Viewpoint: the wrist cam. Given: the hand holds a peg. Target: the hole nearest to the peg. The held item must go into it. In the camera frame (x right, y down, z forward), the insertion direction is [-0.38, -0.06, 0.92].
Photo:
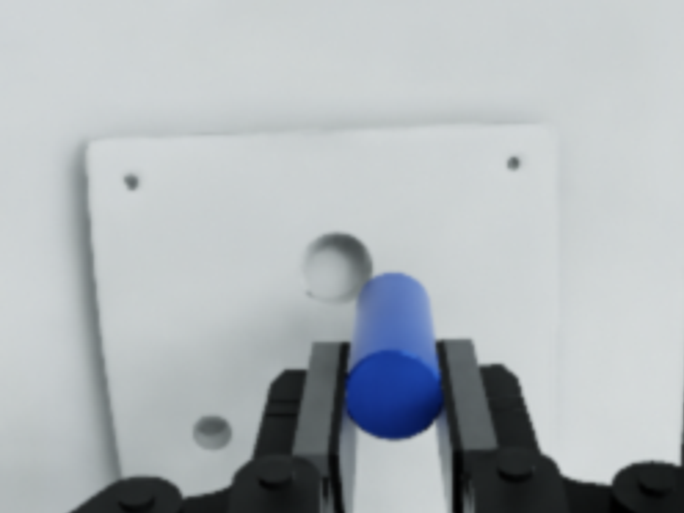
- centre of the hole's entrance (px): (336, 269)
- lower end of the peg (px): (393, 307)
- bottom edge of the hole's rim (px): (337, 305)
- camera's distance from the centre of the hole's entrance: 19.7 cm
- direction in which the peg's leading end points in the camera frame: [-0.12, -0.08, 0.99]
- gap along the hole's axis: 16.8 mm
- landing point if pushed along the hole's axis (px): (374, 288)
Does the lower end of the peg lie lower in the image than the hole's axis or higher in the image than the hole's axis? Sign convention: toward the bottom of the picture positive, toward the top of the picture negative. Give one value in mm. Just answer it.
5.2
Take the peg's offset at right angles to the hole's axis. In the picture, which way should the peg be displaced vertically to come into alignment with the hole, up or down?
Up
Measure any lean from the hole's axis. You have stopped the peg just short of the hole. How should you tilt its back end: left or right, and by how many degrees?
Right, 15°
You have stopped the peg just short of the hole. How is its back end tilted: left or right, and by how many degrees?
Left, 15°
